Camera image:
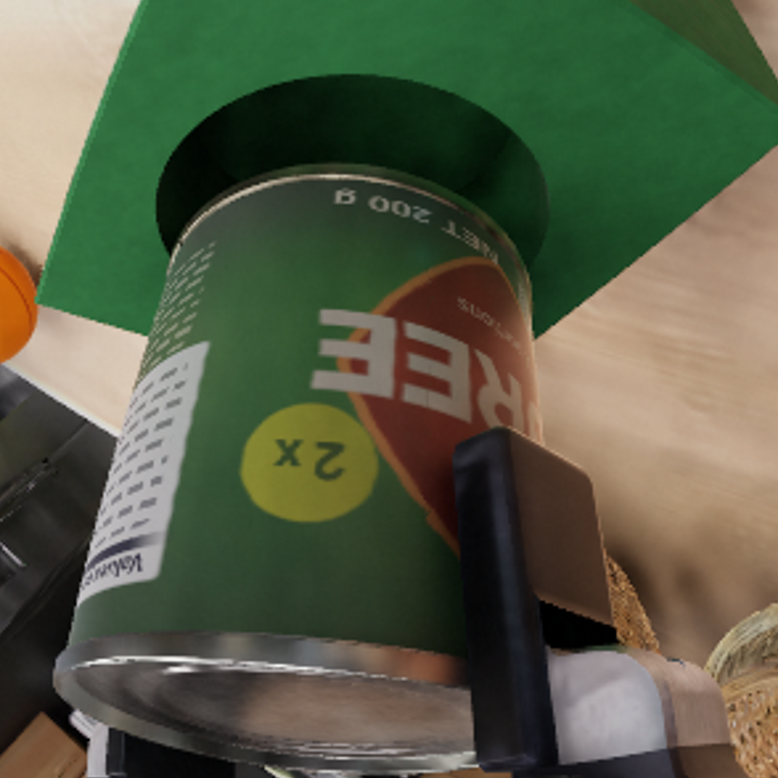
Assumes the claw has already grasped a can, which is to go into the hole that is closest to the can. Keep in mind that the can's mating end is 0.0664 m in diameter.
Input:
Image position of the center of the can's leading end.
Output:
(347, 308)
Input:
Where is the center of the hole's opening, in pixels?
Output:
(352, 231)
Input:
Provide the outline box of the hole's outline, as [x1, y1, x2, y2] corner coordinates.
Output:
[155, 74, 548, 339]
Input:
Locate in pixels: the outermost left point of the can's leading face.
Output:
(170, 297)
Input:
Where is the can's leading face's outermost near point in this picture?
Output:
(351, 161)
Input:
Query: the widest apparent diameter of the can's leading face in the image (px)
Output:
362
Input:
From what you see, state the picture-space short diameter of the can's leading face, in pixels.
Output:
249
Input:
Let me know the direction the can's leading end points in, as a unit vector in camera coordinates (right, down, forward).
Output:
[0.02, -0.71, 0.70]
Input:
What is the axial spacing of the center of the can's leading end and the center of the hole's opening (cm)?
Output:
0.8
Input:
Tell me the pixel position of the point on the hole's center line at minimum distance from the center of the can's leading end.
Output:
(352, 266)
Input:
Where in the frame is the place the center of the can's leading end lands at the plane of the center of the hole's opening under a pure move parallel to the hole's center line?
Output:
(348, 274)
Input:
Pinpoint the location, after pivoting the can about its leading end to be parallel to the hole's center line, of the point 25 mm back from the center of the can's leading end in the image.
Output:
(347, 432)
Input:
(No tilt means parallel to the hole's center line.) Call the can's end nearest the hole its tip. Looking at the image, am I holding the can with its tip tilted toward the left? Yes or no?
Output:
No
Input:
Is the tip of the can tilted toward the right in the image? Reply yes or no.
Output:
yes
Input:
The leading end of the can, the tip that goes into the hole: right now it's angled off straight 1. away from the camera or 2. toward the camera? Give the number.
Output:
1
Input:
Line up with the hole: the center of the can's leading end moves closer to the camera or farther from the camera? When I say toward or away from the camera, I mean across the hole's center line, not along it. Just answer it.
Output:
Closer
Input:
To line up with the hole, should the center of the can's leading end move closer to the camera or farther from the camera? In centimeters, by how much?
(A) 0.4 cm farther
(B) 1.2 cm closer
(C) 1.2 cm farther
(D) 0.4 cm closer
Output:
B
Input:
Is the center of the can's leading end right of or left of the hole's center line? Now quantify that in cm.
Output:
0.1 cm left
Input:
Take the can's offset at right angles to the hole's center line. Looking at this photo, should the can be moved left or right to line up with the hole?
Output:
It should be moved right.
